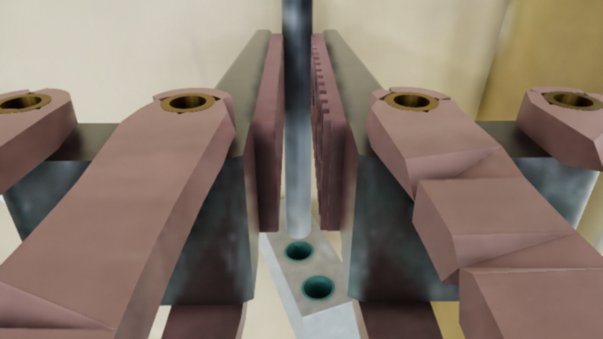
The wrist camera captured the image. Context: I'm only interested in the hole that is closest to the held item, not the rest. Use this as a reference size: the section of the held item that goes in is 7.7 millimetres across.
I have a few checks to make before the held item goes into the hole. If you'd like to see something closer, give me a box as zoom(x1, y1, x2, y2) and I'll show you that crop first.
zoom(200, 130, 380, 310)
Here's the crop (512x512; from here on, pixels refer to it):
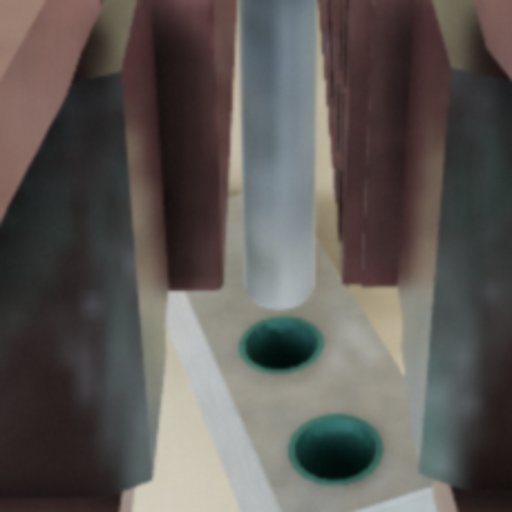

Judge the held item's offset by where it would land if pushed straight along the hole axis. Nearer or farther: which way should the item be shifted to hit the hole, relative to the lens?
Farther

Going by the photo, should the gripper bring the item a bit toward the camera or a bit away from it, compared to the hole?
A bit away from the camera, 3.2 mm.

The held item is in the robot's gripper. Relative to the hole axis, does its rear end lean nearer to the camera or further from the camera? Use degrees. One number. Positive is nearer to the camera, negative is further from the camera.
-4.5

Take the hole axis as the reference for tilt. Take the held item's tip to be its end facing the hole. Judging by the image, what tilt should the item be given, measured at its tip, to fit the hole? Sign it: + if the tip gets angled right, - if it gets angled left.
3.9°

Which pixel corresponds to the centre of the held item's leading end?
(279, 293)

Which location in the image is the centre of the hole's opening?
(281, 344)

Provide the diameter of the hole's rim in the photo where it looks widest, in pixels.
73 px

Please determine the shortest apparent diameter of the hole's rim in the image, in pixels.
49 px

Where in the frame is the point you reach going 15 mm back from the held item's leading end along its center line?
(278, 173)

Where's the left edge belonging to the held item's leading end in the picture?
(244, 294)

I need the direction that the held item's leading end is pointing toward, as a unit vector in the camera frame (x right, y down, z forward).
[0.00, 0.90, 0.43]

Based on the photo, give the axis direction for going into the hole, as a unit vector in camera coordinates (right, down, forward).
[0.06, 0.86, 0.50]

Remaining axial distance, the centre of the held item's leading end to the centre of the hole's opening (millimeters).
10.1 mm

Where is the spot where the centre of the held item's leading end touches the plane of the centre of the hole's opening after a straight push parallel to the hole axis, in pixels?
(285, 362)
